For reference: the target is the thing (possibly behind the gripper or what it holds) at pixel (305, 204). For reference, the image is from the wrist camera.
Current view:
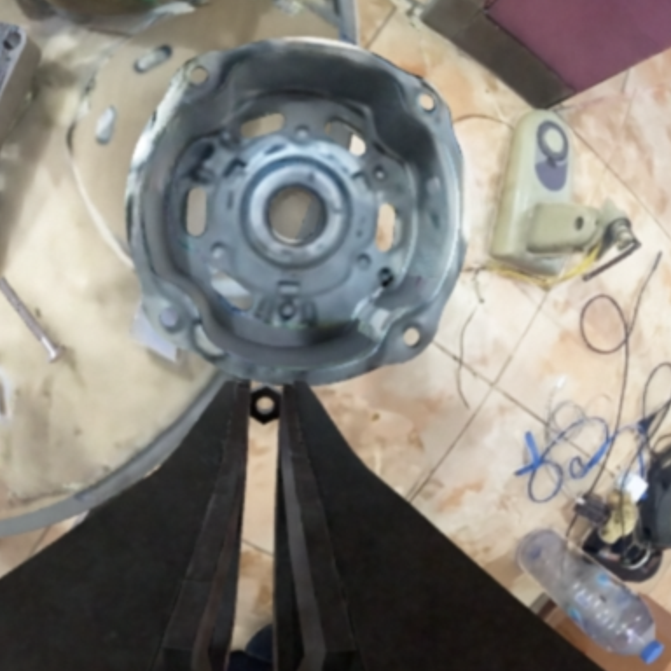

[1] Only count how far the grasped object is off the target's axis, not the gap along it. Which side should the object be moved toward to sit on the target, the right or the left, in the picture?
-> right
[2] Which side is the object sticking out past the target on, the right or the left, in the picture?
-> left
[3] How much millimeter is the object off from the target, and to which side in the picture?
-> 10.7 mm to the left
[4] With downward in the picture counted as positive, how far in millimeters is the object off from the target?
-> +43.4 mm
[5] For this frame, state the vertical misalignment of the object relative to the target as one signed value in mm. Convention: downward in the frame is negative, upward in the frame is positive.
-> -43.4 mm
